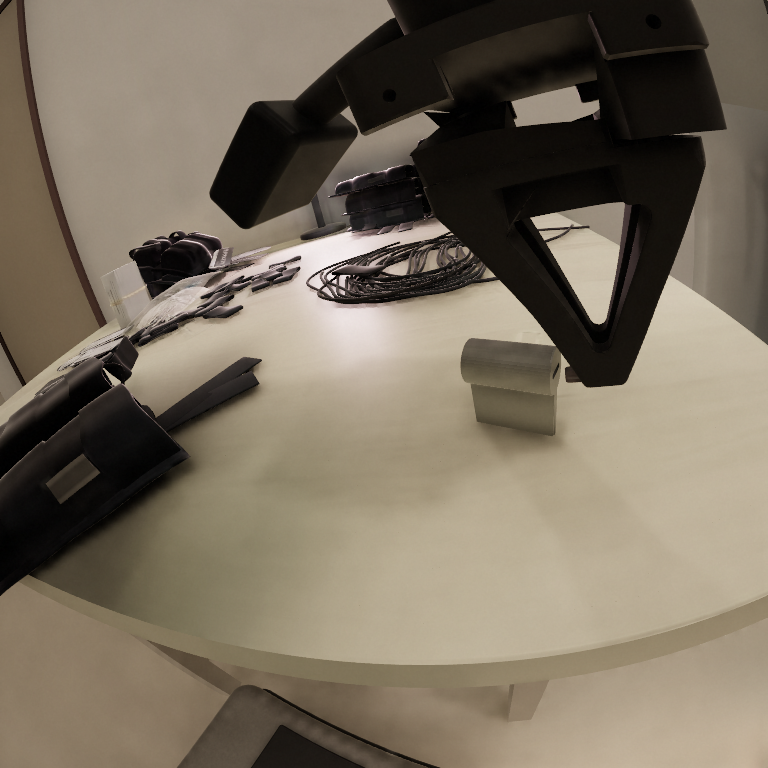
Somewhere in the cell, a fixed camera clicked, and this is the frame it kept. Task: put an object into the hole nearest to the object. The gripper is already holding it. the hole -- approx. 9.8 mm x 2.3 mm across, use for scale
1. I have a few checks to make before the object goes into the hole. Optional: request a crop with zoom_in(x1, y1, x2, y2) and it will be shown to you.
zoom_in(510, 310, 610, 410)
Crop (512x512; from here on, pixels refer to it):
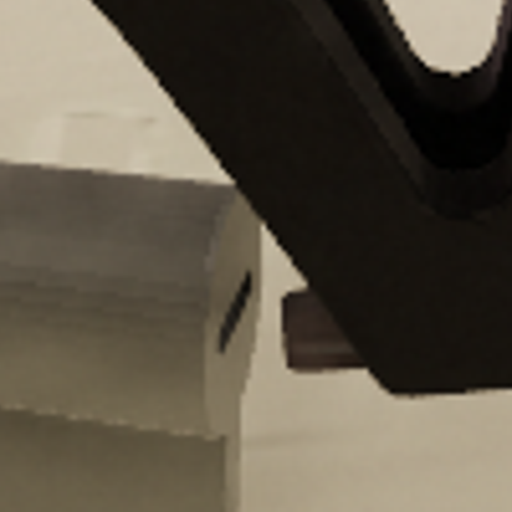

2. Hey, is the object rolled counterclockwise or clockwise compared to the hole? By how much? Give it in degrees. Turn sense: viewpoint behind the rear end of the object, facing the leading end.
1° counterclockwise

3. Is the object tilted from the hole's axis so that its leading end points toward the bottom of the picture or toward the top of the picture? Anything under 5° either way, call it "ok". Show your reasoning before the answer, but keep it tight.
Leading end at [280, 331]
10 mm back along its center line: [424, 318]
If it were straight, that would be at [423, 350]
The difference has a component of 31.7 px toward the top of the picture
At about 15.25 px/mm, that's 31.7 / 15.25 = 2.1 mm
Its rear end leans asin(2.1 / 10) = 12° that way, so its leading end points toward the bottom of the picture
Answer: down

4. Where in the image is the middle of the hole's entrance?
[235, 312]

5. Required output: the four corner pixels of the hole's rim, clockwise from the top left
[251, 262], [251, 291], [218, 365], [217, 335]

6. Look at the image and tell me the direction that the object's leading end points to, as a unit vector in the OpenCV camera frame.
[-0.85, 0.08, 0.52]

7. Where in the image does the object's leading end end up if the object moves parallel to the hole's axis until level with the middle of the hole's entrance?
[229, 324]
